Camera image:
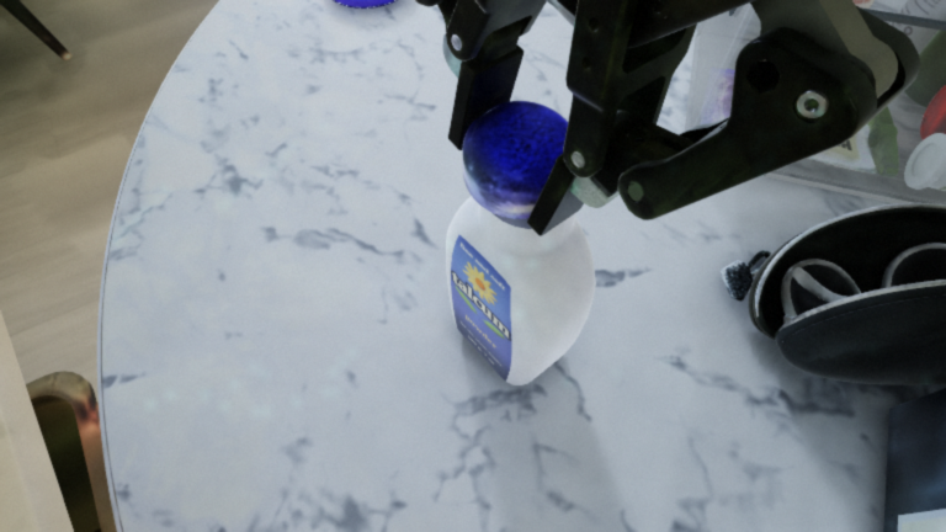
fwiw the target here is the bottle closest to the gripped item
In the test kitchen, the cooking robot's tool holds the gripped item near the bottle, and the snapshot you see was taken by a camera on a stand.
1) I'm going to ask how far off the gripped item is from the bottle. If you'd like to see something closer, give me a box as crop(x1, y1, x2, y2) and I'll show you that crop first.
crop(430, 100, 630, 300)
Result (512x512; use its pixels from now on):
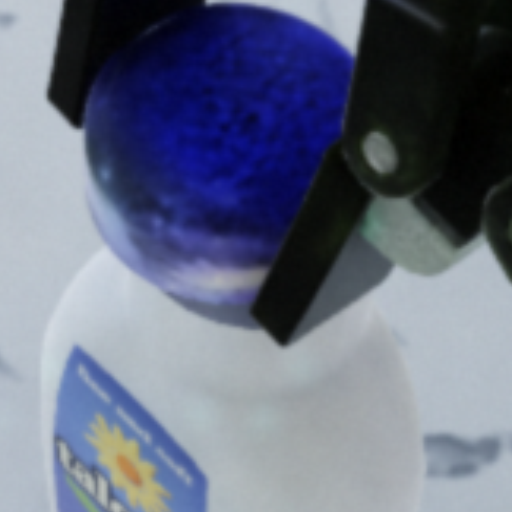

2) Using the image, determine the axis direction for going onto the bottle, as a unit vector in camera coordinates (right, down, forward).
[0.00, 0.50, 0.87]

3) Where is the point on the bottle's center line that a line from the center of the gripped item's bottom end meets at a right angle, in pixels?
[260, 206]

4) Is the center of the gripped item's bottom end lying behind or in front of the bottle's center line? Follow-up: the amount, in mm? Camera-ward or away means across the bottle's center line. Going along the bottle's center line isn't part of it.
behind, 4.0 mm

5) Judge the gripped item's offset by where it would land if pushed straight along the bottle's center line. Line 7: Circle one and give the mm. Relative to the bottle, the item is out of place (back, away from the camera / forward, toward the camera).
Back, away from the camera, 4.0 mm

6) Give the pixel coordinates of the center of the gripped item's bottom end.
[225, 179]

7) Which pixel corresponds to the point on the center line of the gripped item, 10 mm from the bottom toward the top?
[231, 141]

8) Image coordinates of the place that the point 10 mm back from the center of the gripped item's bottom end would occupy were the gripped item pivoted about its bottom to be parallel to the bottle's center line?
[230, 132]

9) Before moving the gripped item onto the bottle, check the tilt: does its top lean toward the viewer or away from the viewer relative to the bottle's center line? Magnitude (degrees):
toward, 9°

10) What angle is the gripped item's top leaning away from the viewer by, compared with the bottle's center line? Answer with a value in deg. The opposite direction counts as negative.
-9

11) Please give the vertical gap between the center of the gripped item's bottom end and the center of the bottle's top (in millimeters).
4.0 mm

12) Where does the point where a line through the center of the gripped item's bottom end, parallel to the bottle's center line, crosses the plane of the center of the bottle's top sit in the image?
[223, 197]

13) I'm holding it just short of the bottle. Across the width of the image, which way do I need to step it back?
To the right.

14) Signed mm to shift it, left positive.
-5.4 mm

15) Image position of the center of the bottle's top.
[258, 224]

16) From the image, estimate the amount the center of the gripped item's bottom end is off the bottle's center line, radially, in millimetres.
6.7 mm
